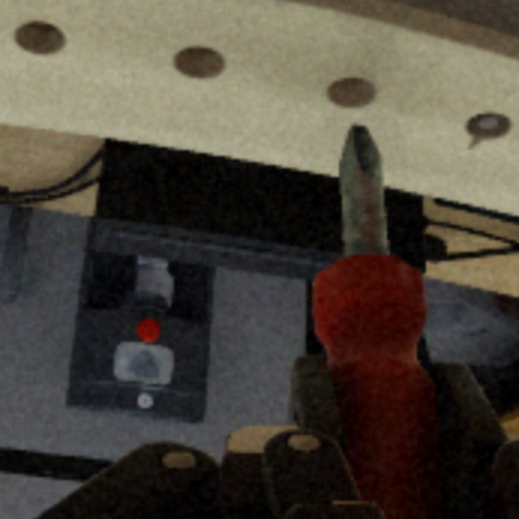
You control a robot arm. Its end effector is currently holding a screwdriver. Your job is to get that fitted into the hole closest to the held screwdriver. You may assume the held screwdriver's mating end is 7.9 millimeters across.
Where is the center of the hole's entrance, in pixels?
(351, 93)

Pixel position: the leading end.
(357, 129)

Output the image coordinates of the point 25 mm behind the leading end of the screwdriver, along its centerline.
(362, 199)

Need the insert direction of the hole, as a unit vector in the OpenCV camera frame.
[0.06, -0.95, 0.30]

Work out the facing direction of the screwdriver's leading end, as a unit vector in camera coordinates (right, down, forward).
[0.06, -0.86, 0.50]

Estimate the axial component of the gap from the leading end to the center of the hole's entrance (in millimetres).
9.0 mm

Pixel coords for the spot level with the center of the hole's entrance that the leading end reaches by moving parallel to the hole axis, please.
(356, 102)

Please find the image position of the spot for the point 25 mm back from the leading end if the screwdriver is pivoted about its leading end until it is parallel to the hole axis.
(359, 212)

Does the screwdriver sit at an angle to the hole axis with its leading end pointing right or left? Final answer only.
Left

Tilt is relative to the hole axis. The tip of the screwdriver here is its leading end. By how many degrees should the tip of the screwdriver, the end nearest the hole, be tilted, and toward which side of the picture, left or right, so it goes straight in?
2° to the right

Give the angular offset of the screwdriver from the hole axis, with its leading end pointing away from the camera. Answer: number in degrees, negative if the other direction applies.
13

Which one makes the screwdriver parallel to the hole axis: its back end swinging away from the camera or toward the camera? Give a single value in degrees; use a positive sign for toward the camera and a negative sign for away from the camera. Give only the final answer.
-13

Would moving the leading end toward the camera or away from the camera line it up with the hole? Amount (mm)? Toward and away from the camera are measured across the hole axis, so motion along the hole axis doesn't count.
Toward, 3.7 mm

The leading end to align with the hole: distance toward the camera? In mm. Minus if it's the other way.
3.7
